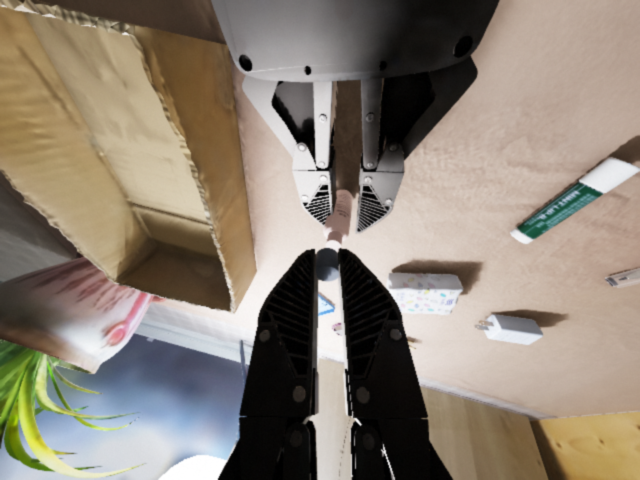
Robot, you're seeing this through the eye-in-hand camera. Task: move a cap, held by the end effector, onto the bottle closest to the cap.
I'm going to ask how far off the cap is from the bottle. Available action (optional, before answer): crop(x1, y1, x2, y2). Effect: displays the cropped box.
crop(280, 200, 380, 300)
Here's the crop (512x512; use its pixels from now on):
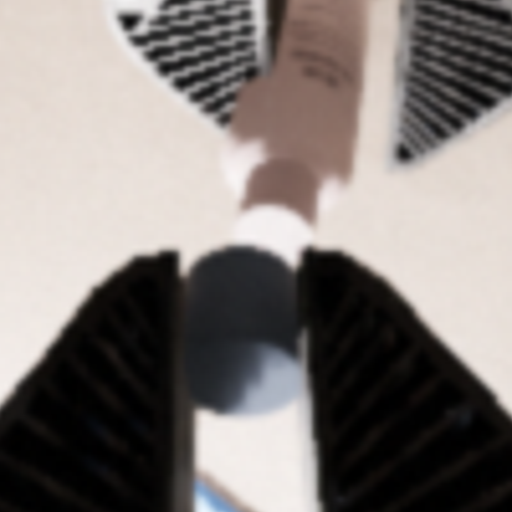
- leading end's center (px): (241, 286)
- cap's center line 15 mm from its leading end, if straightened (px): (220, 380)
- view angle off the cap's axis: 45 degrees
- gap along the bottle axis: 18.2 mm
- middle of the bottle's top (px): (273, 237)
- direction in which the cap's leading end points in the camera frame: [0.01, -0.64, 0.77]
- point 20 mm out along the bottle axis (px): (253, 341)
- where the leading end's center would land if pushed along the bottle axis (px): (261, 193)
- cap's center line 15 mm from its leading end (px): (243, 380)
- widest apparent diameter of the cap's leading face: 122 px
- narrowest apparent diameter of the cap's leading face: 86 px

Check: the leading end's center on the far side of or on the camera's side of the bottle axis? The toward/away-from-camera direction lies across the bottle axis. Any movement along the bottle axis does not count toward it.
camera's side

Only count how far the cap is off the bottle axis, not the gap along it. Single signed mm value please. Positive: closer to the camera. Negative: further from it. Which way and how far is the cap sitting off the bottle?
7.6
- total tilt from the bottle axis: 10 degrees
